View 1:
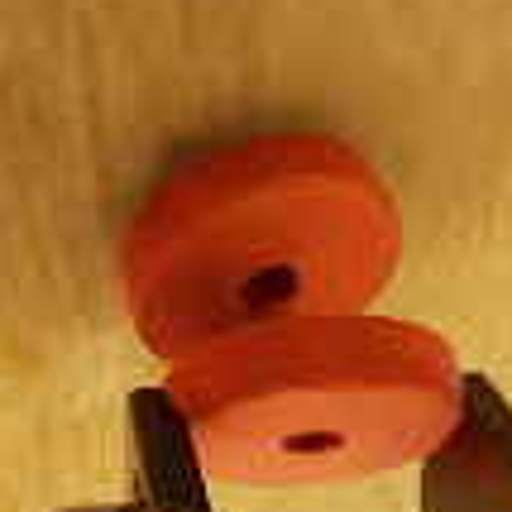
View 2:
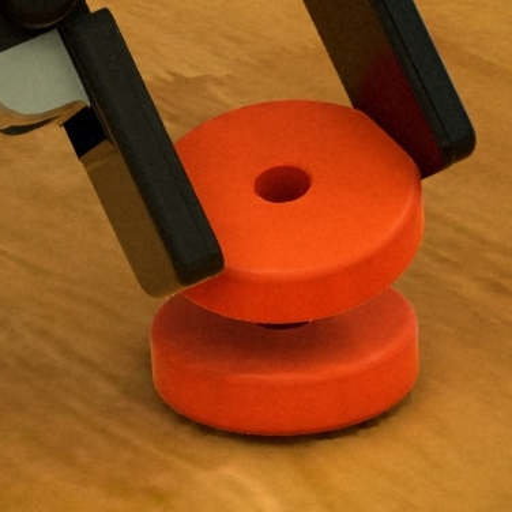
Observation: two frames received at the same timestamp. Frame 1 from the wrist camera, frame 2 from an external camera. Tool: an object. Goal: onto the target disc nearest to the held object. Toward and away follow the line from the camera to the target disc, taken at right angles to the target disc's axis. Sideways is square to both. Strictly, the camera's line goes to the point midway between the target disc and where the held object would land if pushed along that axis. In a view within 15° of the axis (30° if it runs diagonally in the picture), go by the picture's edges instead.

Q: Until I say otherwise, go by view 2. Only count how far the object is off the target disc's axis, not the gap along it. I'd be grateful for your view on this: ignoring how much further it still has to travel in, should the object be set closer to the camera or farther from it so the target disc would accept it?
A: farther
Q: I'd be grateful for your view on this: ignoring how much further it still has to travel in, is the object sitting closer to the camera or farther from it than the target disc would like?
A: closer
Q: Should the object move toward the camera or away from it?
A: away
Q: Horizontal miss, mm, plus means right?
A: 1.3 mm
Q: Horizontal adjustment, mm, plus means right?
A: -1.3 mm
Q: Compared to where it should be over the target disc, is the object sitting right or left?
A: right
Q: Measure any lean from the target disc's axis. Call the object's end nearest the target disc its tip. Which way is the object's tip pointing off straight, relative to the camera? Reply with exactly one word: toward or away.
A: away
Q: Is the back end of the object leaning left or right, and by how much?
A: Left, 3.2°
